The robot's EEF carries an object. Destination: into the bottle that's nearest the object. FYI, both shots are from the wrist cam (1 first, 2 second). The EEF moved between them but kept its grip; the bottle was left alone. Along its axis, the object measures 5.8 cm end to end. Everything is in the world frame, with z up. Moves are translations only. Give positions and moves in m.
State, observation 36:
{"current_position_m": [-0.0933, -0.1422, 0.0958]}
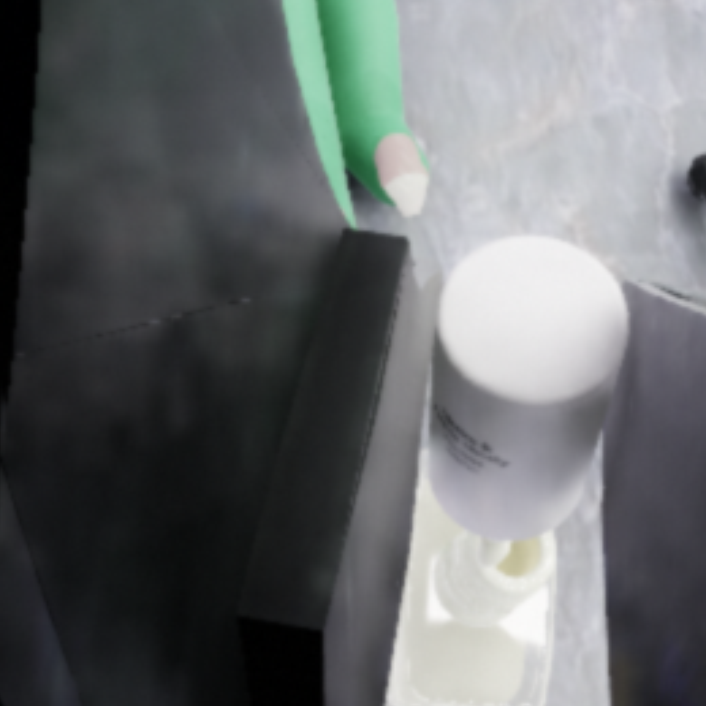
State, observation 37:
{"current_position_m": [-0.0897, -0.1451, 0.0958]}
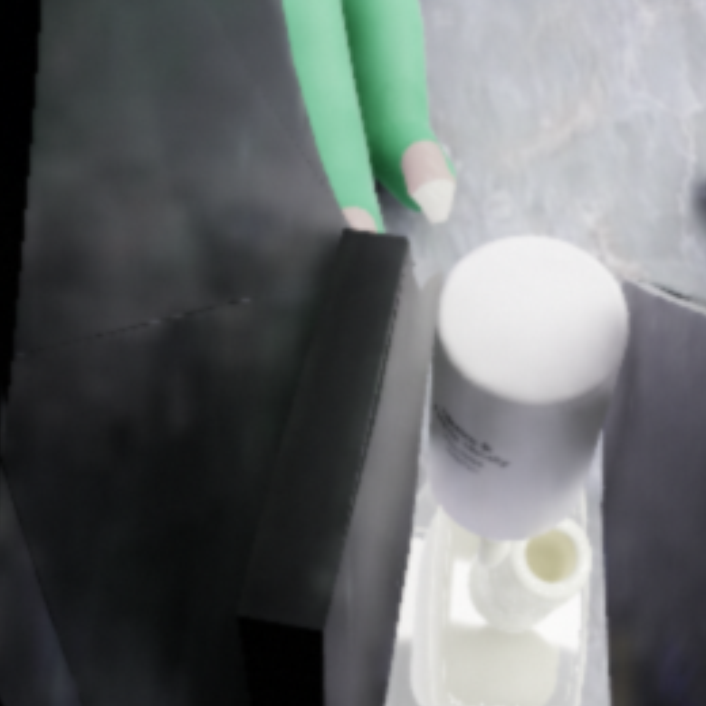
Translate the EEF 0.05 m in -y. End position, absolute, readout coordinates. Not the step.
[-0.0897, -0.1951, 0.0958]
